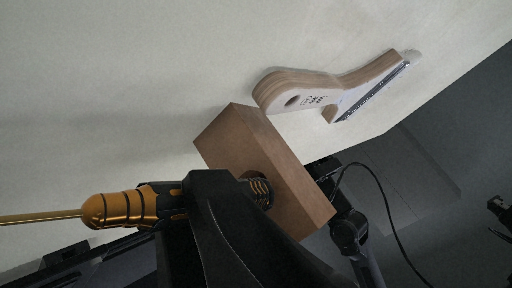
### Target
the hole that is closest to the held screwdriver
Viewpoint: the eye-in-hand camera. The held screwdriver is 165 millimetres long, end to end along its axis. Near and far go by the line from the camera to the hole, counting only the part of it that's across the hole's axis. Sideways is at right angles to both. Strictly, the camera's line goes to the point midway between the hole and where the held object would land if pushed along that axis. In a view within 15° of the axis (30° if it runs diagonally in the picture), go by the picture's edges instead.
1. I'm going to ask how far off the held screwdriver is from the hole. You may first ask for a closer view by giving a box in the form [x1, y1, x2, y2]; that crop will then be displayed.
[140, 48, 380, 288]
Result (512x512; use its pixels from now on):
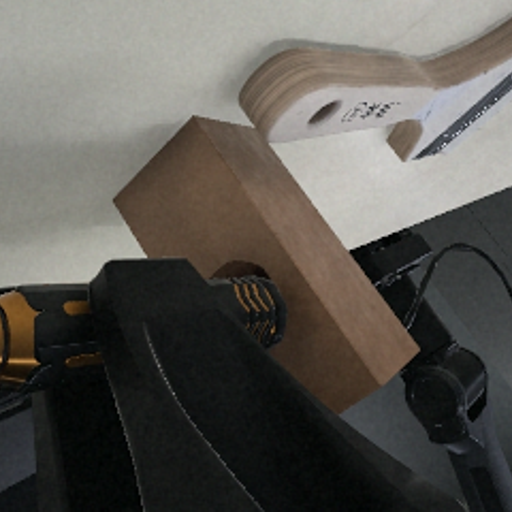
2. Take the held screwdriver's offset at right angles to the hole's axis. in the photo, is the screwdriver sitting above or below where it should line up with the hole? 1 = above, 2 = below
2
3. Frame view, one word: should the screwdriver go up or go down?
up
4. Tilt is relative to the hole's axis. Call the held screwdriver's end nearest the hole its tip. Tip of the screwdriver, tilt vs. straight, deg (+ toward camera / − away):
10°
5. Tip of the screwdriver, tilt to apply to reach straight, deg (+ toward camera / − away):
-10°
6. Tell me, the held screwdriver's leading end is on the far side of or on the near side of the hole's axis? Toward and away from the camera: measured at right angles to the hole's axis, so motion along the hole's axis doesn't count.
Near side
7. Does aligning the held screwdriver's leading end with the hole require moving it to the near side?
No
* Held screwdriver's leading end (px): x=259, y=314
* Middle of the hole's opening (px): x=241, y=303
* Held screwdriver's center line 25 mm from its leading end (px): x=185, y=321
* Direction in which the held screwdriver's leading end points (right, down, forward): [0.66, 0.07, 0.75]
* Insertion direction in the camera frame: [0.48, -0.02, 0.88]
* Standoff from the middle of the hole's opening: 9 mm
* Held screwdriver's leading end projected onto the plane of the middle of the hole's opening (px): x=274, y=308
